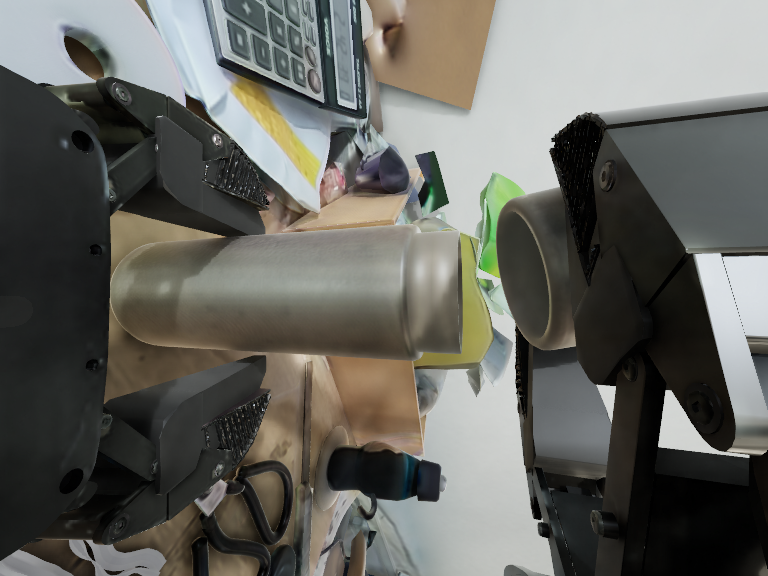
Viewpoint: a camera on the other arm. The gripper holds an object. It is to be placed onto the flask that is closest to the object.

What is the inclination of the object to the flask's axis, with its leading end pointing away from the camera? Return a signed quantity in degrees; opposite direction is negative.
-10
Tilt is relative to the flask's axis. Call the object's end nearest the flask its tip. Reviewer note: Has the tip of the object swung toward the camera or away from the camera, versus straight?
The tip has swung 10° toward the camera.
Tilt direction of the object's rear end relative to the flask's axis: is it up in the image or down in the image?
Up
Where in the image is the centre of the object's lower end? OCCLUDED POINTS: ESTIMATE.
(518, 275)
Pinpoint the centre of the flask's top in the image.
(460, 293)
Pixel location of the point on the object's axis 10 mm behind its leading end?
(544, 270)
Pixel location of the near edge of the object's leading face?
(550, 268)
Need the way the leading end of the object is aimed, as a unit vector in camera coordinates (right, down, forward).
[-0.97, 0.20, 0.12]
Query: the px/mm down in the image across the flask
2.3
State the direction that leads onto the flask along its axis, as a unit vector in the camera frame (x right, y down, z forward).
[-0.96, 0.02, 0.29]
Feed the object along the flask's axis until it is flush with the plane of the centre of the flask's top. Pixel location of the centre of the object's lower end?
(460, 276)
